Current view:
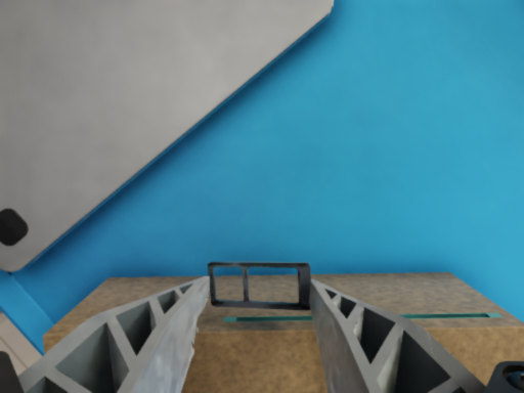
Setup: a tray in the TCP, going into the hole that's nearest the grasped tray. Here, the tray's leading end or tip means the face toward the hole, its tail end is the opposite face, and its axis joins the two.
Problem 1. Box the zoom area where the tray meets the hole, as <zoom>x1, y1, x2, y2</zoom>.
<zoom>130, 143, 380, 393</zoom>
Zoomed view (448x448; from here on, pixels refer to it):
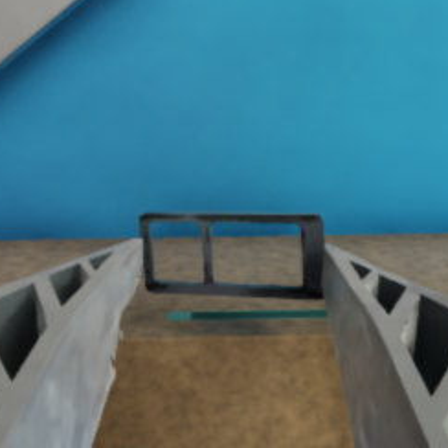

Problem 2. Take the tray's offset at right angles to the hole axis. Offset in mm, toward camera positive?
6.5 mm

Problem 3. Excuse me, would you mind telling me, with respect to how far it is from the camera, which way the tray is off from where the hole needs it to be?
Too near the camera

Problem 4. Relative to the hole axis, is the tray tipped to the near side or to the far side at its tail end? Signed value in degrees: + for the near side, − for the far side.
-1

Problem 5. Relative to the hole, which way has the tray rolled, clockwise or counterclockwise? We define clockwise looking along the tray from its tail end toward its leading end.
Clockwise

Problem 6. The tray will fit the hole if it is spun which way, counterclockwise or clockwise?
counterclockwise

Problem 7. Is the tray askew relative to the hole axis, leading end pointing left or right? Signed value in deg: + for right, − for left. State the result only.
0

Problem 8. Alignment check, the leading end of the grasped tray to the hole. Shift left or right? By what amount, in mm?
8.0 mm right

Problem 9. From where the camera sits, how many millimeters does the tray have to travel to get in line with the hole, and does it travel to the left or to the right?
8.0 mm, to the right

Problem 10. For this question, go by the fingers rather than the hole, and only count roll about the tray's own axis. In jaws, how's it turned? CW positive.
+7°

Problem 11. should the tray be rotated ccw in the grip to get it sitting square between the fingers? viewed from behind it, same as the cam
yes
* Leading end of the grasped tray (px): (234, 294)
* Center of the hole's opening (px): (280, 314)
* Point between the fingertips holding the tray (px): (231, 253)
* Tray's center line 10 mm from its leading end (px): (233, 237)
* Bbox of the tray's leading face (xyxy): [145, 289, 325, 300]
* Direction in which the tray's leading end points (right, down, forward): [0.01, 0.99, 0.12]
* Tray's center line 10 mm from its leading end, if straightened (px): (233, 237)
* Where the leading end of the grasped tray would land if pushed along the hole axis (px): (235, 331)
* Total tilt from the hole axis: 1 deg
